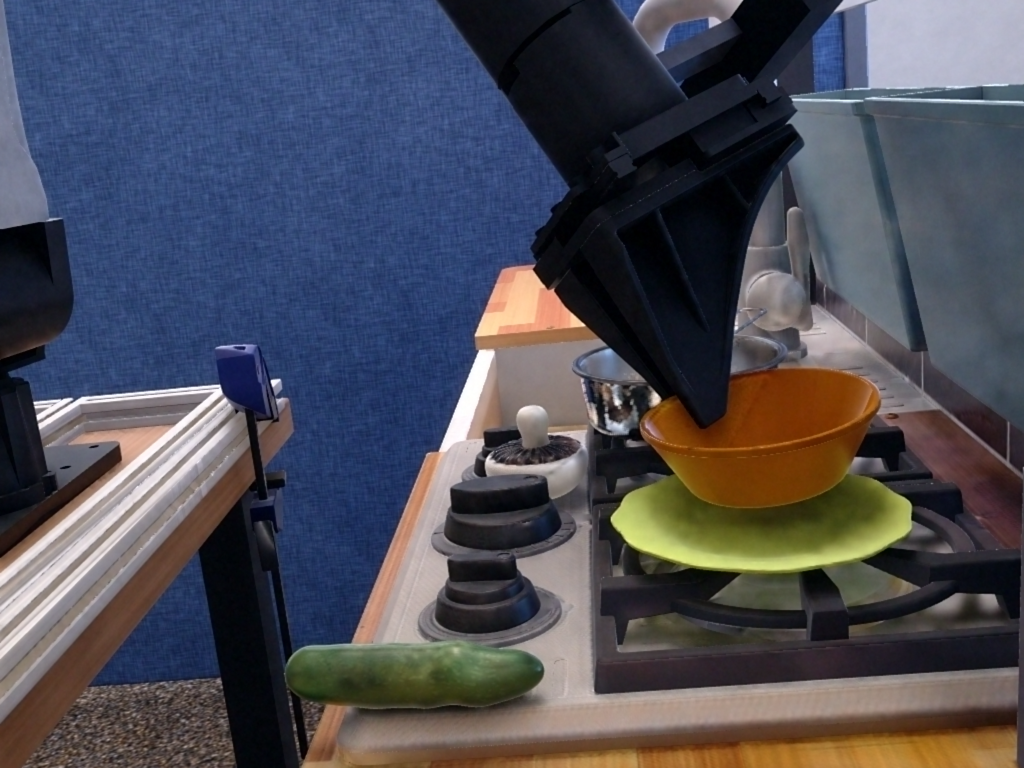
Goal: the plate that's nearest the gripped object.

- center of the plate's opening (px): x=772, y=514
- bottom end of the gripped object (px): x=767, y=478
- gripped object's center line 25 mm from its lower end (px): x=758, y=410
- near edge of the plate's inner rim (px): x=775, y=562
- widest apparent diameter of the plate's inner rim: 248 px
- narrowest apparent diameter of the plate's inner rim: 86 px
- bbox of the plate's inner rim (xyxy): [651, 475, 899, 561]
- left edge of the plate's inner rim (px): x=650, y=518
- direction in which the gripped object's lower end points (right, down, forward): [0.18, 0.95, 0.26]
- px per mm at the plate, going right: 3.1
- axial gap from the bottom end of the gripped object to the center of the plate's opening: 6 mm
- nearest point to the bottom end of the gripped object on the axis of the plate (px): x=771, y=496
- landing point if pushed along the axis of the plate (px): x=768, y=495
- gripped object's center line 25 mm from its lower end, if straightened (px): x=763, y=408
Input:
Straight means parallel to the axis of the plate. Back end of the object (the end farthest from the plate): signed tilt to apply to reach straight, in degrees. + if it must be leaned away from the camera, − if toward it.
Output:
3°
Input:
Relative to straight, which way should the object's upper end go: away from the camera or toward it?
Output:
Its upper end should go away from the camera.
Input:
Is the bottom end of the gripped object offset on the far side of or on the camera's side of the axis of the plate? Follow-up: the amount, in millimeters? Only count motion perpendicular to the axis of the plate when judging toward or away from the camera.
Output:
far side, 18 mm
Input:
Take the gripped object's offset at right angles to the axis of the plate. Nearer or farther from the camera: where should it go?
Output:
nearer
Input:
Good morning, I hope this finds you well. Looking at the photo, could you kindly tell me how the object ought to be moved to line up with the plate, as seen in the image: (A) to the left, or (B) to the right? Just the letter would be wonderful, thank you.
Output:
B
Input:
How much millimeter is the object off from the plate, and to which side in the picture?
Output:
1 mm to the left
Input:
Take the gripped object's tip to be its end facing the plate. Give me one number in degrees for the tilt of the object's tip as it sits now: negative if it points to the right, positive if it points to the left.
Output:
-4°
